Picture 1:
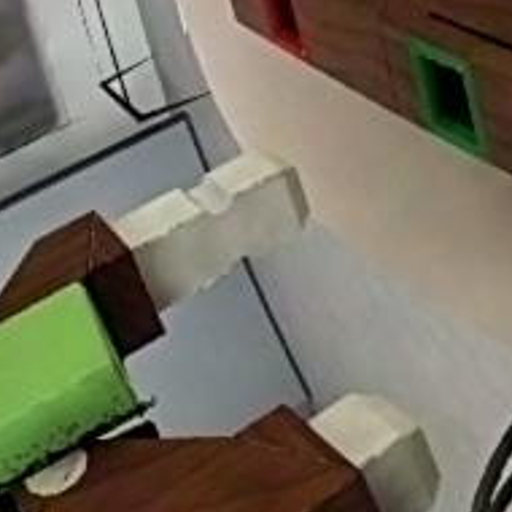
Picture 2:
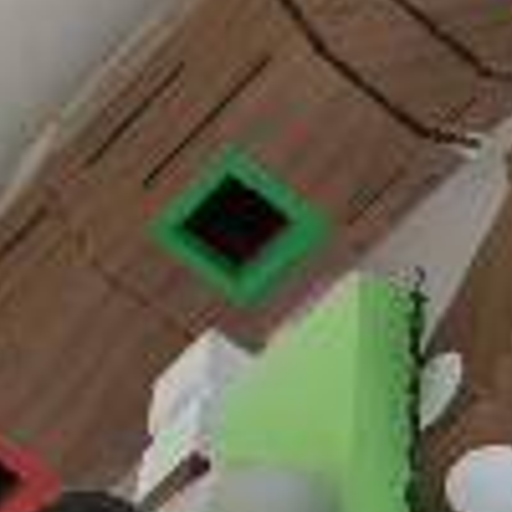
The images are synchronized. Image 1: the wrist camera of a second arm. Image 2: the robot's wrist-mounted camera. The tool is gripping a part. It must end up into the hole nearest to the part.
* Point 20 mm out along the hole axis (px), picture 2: (225, 297)
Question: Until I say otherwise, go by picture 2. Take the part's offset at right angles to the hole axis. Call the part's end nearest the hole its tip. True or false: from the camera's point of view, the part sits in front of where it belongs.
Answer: False
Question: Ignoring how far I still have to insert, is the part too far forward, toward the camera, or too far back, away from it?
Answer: It's too far back.
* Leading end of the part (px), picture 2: (218, 365)
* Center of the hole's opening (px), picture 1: (446, 99)
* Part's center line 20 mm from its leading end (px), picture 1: (197, 233)
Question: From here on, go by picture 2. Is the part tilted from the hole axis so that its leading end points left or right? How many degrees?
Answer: 0 degrees
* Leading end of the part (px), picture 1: (292, 181)
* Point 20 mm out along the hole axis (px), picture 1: (360, 144)
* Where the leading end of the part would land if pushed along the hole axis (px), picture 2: (233, 238)
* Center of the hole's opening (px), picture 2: (234, 227)
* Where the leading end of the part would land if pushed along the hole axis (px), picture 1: (443, 102)
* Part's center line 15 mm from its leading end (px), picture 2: (209, 431)
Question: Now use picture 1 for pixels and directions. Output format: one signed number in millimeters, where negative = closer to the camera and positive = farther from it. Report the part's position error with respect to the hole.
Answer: 2
